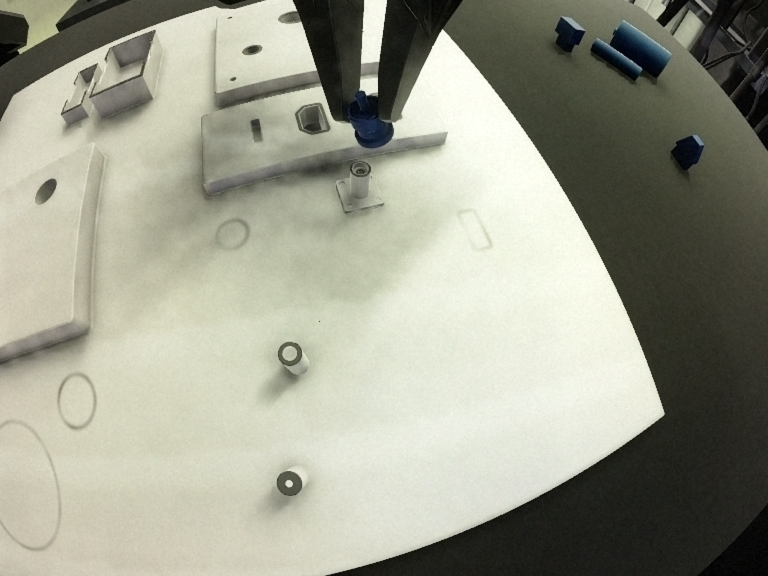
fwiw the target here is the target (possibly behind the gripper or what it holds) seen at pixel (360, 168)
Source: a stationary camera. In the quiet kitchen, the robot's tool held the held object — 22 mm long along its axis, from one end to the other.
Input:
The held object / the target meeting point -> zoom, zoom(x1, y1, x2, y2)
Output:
zoom(280, 60, 440, 220)
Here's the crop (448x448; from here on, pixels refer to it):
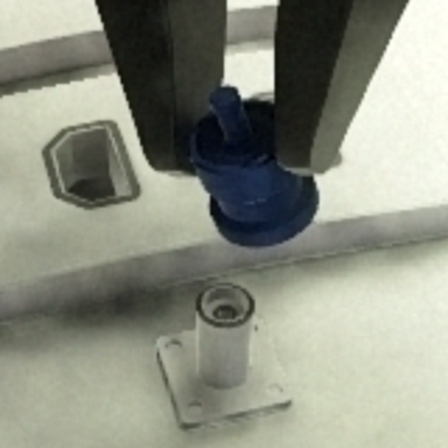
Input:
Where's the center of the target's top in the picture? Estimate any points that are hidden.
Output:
[225, 303]
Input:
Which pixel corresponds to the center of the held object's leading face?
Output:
[266, 208]
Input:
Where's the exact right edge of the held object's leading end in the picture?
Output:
[320, 201]
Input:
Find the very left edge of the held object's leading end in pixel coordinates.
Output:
[214, 215]
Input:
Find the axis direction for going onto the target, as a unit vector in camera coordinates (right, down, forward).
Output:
[-0.08, 0.38, 0.92]
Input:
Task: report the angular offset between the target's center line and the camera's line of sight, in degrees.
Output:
41
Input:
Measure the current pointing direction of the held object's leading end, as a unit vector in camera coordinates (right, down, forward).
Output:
[0.21, 0.28, 0.94]
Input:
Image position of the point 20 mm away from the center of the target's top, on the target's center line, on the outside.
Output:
[229, 202]
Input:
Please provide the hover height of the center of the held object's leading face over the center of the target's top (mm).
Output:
15
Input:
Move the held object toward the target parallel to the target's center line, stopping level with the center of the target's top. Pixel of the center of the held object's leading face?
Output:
[260, 282]
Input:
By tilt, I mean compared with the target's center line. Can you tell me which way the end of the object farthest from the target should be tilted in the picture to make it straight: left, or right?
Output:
Right
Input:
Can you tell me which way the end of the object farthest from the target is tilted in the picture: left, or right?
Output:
Left
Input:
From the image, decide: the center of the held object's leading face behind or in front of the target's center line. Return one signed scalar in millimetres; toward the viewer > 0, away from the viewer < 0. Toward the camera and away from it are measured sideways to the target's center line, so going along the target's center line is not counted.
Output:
-4
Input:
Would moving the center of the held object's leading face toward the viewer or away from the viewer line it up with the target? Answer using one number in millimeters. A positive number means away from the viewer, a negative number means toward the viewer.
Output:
-4
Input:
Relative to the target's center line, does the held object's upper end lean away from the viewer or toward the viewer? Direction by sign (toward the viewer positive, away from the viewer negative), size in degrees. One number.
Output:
6
